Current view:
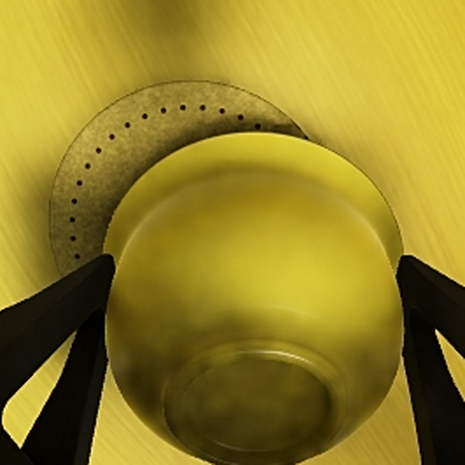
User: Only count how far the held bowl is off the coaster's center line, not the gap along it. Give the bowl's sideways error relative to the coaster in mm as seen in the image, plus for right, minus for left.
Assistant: +14.3 mm
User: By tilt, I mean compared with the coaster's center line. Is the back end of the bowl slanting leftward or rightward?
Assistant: It slants leftward.
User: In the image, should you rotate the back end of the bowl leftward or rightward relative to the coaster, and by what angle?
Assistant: Rightward, 9°
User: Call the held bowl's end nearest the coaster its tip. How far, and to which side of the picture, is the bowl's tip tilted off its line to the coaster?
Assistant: 9° to the right
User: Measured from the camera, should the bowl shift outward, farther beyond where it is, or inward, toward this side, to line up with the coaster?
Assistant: Inward
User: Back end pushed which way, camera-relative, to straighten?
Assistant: Toward the camera.
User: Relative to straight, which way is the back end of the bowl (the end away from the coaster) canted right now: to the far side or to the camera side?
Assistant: Far side
